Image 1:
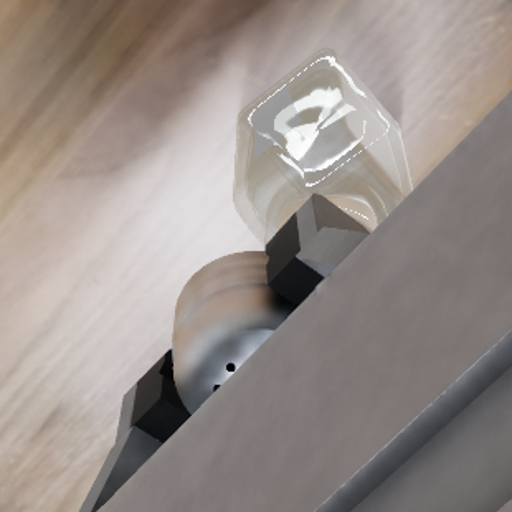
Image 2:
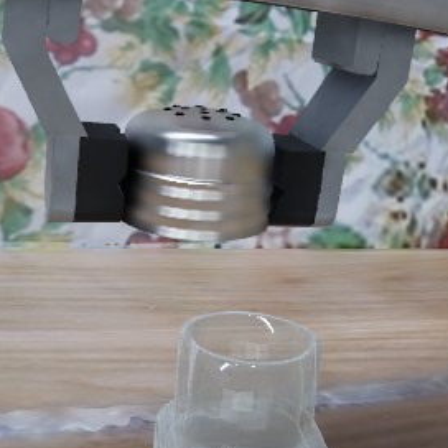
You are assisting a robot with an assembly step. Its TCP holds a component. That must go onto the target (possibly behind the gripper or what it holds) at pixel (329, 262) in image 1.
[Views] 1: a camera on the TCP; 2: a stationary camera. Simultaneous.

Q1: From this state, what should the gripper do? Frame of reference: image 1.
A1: Tilt the component's tail end 3° left and 3° towards the camera, pivoting on its leading end. Move the component 16.5 mm right and 0.6 mm towards the camera. Then guide it straight on.

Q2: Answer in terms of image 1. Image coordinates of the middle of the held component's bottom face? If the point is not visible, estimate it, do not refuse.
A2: [253, 319]

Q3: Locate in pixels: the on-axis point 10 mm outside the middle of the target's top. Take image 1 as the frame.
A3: [331, 284]

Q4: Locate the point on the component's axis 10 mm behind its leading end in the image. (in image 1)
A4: [254, 350]

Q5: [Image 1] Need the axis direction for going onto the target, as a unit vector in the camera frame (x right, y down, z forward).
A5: [0.04, -0.31, 0.95]

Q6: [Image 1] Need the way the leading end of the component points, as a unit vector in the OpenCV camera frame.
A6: [-0.02, -0.36, 0.93]

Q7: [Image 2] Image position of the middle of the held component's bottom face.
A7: [191, 214]

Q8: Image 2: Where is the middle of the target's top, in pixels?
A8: [250, 336]

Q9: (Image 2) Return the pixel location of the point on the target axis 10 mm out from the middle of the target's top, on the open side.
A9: [255, 291]

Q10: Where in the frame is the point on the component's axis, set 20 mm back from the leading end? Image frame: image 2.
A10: [201, 121]

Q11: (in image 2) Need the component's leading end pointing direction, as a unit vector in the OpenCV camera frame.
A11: [-0.13, 0.94, 0.31]

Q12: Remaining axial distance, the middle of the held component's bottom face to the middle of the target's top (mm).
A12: 23.1 mm

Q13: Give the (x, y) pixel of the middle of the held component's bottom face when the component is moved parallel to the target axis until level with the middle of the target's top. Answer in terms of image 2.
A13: [184, 317]

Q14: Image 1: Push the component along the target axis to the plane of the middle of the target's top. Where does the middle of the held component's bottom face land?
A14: [257, 264]

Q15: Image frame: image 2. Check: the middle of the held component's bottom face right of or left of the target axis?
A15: left

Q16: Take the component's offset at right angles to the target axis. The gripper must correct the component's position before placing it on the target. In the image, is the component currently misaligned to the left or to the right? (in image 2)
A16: To the left
